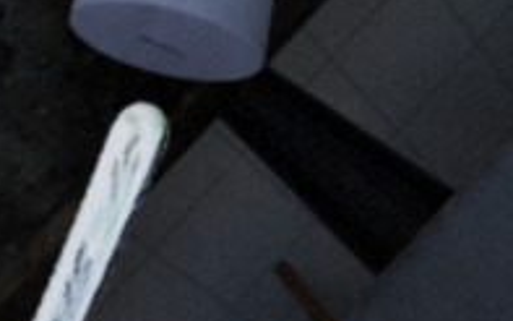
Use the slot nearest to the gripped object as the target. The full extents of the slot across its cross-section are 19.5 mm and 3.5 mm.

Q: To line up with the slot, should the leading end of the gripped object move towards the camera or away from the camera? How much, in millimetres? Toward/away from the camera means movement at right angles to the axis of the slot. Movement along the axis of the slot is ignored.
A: Hard to tell from this view: somewhere between 5.0 mm towards and 7.0 mm away. I'd look again from closer, or from another side.
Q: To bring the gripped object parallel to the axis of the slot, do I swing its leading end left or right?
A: left
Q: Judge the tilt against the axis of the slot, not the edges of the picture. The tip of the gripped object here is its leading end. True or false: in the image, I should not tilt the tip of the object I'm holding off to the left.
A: False
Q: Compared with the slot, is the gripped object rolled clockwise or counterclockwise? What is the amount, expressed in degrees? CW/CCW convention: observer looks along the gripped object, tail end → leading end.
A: counterclockwise, 16°
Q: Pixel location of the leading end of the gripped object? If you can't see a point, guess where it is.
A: [153, 105]
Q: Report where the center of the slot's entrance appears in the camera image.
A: [162, 46]
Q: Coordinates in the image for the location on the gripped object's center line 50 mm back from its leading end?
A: [87, 255]
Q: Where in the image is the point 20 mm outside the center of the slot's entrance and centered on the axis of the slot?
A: [149, 101]
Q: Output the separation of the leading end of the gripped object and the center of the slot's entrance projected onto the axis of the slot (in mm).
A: 20.9 mm
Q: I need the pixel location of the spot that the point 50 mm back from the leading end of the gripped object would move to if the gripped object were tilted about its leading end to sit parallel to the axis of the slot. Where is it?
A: [116, 267]
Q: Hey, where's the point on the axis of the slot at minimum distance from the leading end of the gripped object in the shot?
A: [149, 103]
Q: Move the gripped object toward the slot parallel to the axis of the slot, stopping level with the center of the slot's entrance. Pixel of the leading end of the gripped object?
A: [166, 47]
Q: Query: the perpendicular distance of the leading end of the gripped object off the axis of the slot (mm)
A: 1.6 mm
